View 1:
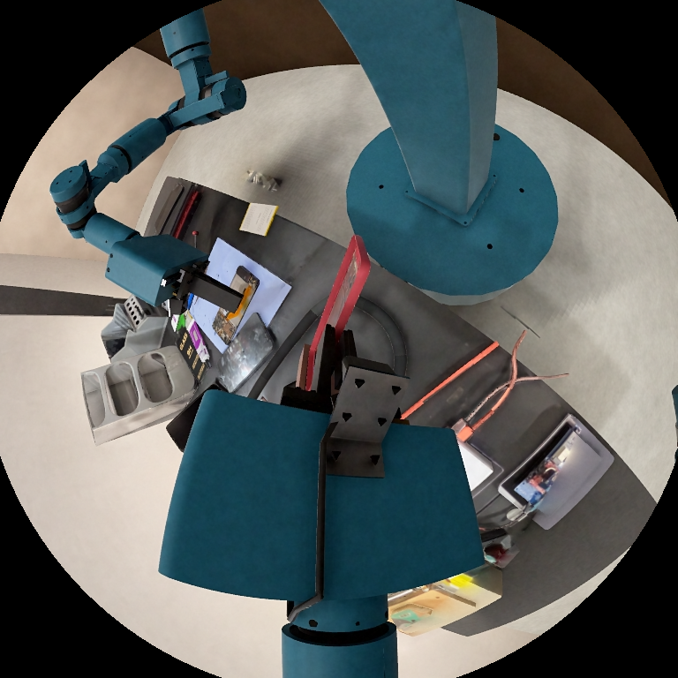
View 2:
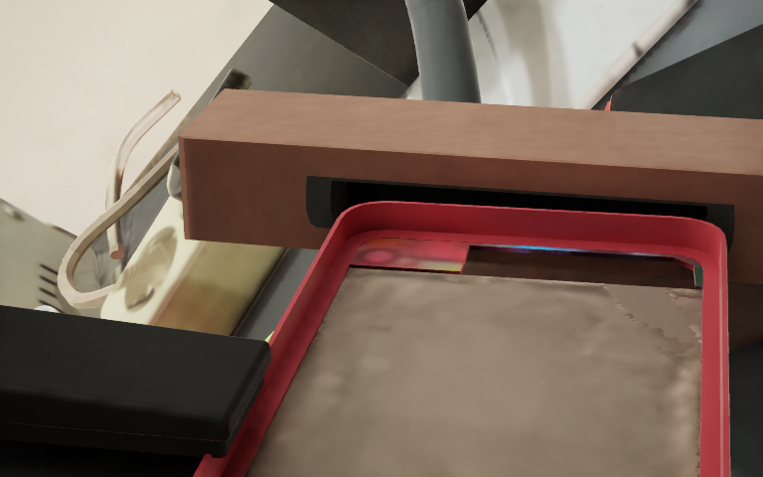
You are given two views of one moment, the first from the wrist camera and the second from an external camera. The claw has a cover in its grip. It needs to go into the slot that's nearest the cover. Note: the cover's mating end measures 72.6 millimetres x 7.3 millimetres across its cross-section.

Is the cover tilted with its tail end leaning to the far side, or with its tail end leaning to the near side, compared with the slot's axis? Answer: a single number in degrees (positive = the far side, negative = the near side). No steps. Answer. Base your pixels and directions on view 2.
0.4
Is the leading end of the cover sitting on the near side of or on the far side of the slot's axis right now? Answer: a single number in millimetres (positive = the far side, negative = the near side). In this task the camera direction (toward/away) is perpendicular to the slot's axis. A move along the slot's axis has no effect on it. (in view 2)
-3.9
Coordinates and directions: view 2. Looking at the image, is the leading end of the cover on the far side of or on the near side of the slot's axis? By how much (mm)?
near side, 3.9 mm
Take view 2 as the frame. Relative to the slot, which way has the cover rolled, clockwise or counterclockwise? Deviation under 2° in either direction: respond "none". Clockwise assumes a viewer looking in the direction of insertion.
none
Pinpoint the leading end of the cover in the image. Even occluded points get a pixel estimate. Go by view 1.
(310, 374)
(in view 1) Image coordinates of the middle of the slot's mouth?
(310, 383)
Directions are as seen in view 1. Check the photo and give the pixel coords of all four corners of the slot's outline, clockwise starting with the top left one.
(308, 358), (316, 360), (312, 413), (302, 411)
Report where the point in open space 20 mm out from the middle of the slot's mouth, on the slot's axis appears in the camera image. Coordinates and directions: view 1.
(314, 372)
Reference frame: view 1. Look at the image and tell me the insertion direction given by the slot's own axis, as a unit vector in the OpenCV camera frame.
[-0.31, 0.71, 0.63]
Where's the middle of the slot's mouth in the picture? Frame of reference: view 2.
(514, 216)
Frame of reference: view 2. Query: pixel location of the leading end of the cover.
(532, 225)
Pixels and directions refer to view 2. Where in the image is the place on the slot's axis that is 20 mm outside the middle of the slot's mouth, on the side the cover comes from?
(500, 256)
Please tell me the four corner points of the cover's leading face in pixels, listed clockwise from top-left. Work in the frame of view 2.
(370, 199), (702, 217), (700, 251), (371, 232)
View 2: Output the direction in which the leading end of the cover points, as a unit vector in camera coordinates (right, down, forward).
[0.19, -0.40, 0.90]
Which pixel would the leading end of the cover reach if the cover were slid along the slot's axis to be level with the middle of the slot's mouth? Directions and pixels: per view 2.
(539, 205)
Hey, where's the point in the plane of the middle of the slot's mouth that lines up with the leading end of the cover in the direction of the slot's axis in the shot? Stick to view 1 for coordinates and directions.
(308, 379)
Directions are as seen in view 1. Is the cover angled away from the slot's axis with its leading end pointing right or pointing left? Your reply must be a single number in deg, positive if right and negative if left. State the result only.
-0.5
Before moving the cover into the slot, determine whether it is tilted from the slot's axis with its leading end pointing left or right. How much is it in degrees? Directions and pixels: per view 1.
left, 0.5°
